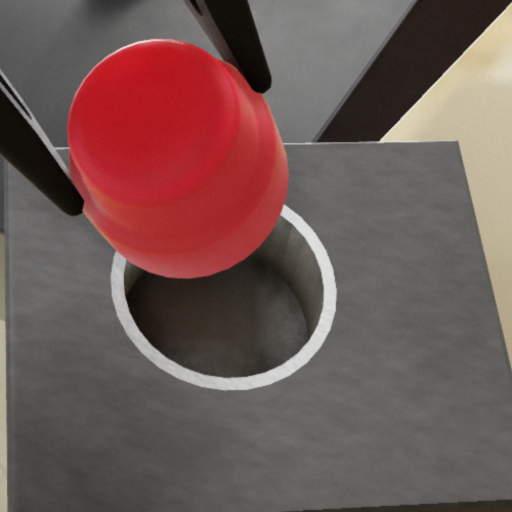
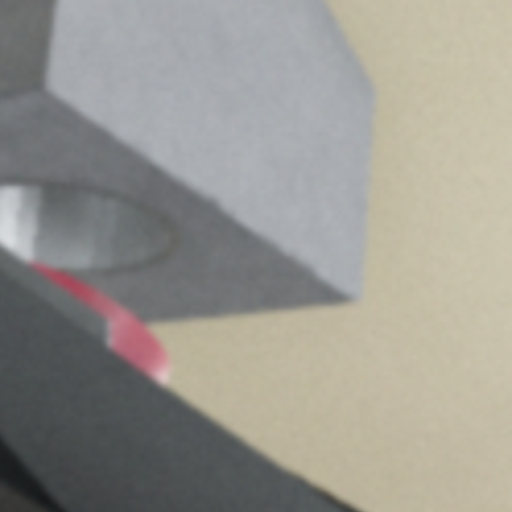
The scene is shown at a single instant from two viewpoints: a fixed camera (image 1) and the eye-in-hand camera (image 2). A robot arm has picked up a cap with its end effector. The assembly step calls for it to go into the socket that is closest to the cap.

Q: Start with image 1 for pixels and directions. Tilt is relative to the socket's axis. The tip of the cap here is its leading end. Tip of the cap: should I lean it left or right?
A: Left.

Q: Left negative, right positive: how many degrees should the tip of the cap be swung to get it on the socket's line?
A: -13°

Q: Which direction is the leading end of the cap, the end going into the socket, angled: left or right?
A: right

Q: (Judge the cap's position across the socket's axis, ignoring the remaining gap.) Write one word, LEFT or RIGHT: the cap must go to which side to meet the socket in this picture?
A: RIGHT

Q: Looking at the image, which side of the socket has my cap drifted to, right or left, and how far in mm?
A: Left, 9.0 mm

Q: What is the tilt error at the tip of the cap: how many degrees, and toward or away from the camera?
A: 17° away from the camera

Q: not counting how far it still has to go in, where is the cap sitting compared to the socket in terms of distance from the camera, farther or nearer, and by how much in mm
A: farther, 8.0 mm

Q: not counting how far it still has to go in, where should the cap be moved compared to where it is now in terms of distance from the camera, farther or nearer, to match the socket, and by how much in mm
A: nearer, 8.0 mm
